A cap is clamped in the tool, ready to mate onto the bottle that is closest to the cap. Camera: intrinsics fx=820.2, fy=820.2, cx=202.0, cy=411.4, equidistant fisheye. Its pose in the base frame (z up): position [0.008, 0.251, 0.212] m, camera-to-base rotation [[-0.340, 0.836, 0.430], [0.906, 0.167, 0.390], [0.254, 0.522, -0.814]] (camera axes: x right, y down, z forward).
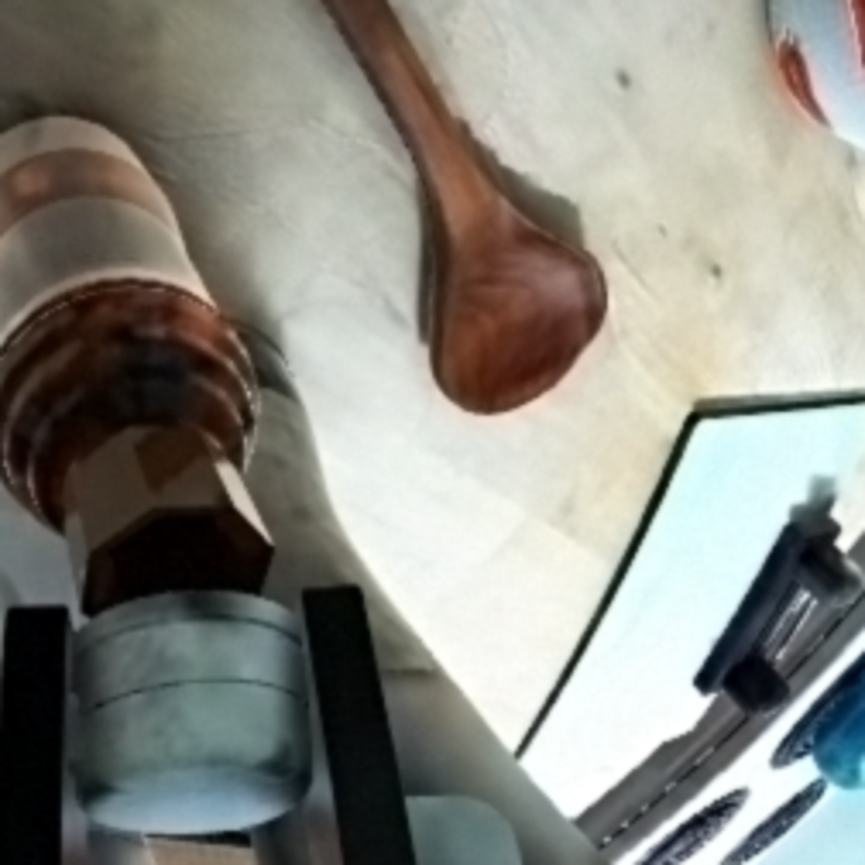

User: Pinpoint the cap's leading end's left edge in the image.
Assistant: [70, 661]
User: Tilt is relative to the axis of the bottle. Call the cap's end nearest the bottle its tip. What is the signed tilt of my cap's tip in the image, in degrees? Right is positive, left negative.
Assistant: 13°
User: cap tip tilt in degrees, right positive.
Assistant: 13
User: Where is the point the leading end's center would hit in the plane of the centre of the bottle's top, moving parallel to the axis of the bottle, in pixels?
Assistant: [179, 627]
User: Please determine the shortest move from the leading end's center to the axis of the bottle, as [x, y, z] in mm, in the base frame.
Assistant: [-7.8, -2.9, 0.0]
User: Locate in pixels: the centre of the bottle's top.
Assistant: [178, 581]
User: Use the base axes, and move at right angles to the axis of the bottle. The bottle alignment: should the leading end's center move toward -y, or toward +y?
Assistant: -y
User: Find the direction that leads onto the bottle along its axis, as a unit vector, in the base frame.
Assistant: [0.00, 0.00, -1.00]
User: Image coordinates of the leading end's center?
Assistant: [186, 649]
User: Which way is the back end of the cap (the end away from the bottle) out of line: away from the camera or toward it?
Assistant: Away from the camera
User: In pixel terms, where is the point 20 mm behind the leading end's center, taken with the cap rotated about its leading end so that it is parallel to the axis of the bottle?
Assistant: [232, 782]
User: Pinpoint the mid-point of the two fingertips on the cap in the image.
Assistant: [184, 634]
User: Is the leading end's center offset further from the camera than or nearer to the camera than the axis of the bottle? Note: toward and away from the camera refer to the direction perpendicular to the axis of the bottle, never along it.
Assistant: Further
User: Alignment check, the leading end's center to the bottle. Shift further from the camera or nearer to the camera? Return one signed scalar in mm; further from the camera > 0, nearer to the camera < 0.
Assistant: -8.1
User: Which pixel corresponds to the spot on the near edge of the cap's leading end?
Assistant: [159, 589]
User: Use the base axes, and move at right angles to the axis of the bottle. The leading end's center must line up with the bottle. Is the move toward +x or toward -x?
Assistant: -x
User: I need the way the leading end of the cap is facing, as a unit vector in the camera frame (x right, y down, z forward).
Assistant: [-0.06, -0.72, 0.69]
